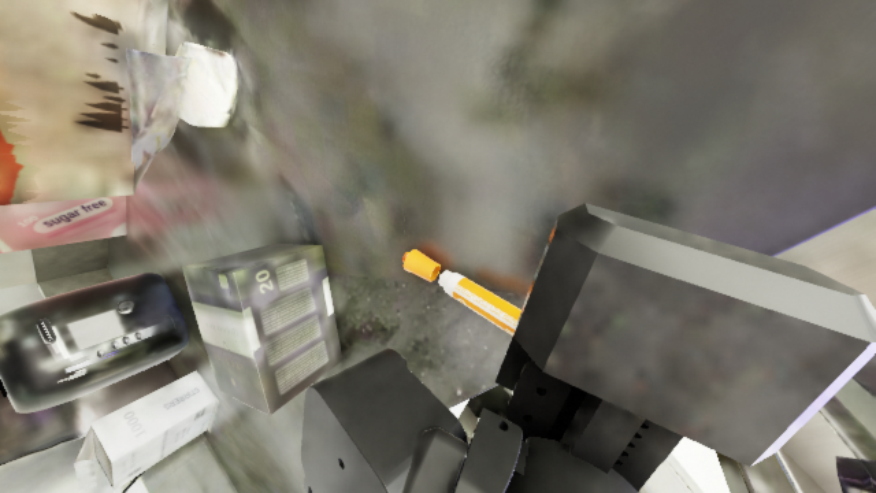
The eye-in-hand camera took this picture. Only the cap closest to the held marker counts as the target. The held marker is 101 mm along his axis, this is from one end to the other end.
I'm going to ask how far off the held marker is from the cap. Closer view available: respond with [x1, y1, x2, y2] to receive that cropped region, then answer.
[370, 220, 510, 360]
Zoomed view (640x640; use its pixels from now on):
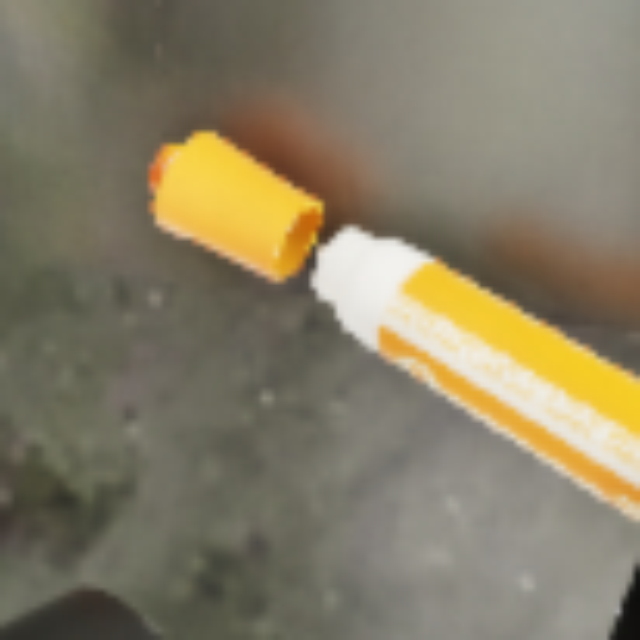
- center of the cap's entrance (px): x=298, y=241
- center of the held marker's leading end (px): x=320, y=251
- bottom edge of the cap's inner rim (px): x=278, y=277
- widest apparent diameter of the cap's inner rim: 81 px
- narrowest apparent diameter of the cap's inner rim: 27 px
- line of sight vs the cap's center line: 71 deg
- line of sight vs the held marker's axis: 60 deg
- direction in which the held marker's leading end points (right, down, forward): [-0.74, -0.40, 0.54]
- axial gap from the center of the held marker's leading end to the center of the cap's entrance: 4 mm
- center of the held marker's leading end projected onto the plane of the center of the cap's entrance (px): x=299, y=239
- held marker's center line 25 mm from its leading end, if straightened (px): x=449, y=324
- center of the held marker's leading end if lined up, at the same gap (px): x=319, y=253

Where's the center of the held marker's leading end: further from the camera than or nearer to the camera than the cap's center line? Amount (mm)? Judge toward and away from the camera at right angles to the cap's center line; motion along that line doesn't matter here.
Hard to tell from this view: probably between 11 mm nearer and 2 mm further. I'd look again from closer, or from another side.

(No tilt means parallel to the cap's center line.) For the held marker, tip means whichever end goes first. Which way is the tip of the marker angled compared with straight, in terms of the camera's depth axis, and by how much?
Away from the camera, 12°

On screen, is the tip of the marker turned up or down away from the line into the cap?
up
